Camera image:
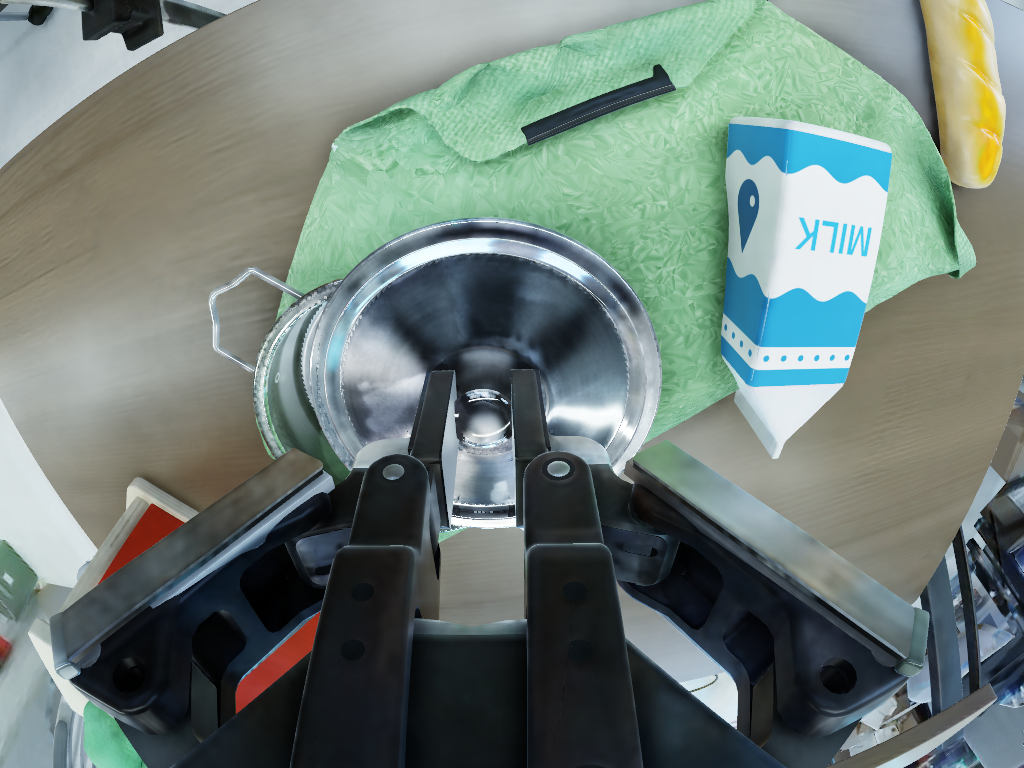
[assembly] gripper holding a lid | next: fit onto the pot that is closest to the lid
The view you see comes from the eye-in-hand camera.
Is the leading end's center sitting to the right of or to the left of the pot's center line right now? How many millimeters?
Right, 23.5 mm
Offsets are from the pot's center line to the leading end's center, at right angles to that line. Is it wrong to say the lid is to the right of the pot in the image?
No
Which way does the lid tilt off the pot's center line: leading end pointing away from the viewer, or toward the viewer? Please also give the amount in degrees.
Away, 1°
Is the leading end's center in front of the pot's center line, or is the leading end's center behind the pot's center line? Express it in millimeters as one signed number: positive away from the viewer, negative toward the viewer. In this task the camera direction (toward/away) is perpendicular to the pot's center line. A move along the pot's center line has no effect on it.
-21.3
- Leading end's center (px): (484, 396)
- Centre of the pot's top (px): (396, 426)
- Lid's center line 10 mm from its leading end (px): (483, 416)
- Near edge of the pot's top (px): (422, 275)
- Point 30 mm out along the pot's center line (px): (375, 491)
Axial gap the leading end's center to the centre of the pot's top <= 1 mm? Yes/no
No
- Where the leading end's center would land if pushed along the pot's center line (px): (485, 385)
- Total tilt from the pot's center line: 1°
